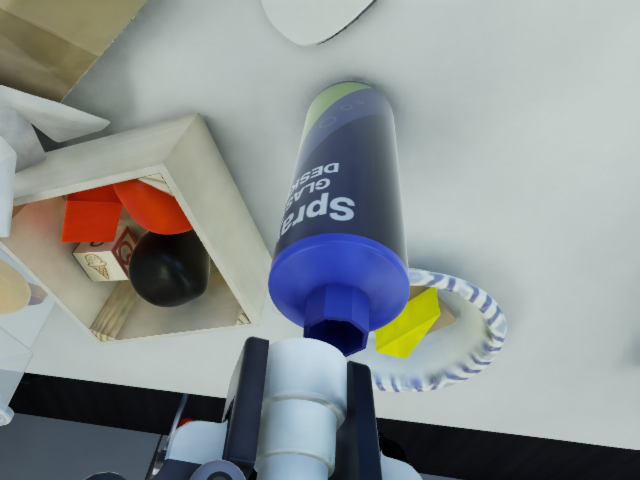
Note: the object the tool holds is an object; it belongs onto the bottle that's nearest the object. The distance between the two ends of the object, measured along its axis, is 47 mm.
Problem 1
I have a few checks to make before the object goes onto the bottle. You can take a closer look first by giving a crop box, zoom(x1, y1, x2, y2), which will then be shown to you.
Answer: zoom(140, 210, 410, 480)
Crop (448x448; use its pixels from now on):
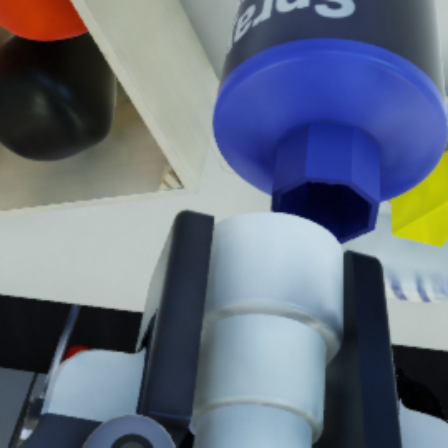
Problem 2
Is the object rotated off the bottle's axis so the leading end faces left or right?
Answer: Left
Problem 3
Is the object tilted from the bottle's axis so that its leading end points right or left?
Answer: Left
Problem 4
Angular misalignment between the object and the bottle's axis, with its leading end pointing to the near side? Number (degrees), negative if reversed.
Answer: 0
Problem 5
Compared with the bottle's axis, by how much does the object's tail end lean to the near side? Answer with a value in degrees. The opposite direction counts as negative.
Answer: 0
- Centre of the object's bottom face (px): [270, 255]
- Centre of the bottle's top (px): [324, 212]
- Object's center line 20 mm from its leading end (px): [261, 360]
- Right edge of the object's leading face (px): [343, 260]
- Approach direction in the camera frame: [0.08, -0.65, 0.75]
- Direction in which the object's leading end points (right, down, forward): [0.04, -0.65, 0.76]
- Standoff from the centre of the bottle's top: 9.6 mm
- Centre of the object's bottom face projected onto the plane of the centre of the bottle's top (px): [275, 212]
